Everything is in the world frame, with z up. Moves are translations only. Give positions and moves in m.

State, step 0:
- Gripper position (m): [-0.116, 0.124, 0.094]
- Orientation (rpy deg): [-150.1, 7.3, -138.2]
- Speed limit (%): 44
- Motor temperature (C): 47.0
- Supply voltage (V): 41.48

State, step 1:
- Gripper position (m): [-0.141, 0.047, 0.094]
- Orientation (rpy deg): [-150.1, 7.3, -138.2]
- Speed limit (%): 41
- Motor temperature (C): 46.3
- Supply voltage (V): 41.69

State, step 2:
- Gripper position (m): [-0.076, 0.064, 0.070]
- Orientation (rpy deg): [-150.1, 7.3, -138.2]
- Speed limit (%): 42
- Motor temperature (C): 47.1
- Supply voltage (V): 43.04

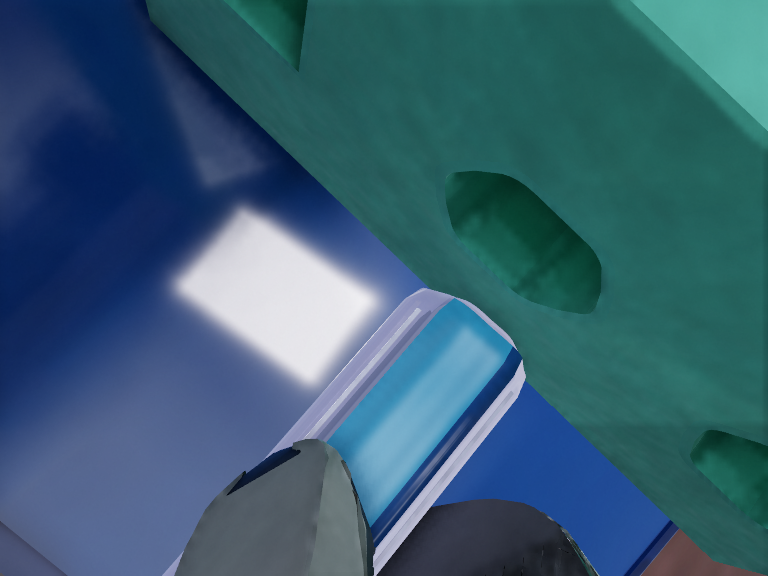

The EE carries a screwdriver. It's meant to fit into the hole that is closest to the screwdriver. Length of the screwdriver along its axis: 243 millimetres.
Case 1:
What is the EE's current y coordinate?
0.064 m
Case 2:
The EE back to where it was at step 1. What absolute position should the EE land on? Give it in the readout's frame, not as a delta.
[-0.141, 0.047, 0.094]
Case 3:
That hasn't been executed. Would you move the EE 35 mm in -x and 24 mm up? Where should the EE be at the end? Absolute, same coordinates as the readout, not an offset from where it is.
[-0.111, 0.064, 0.094]
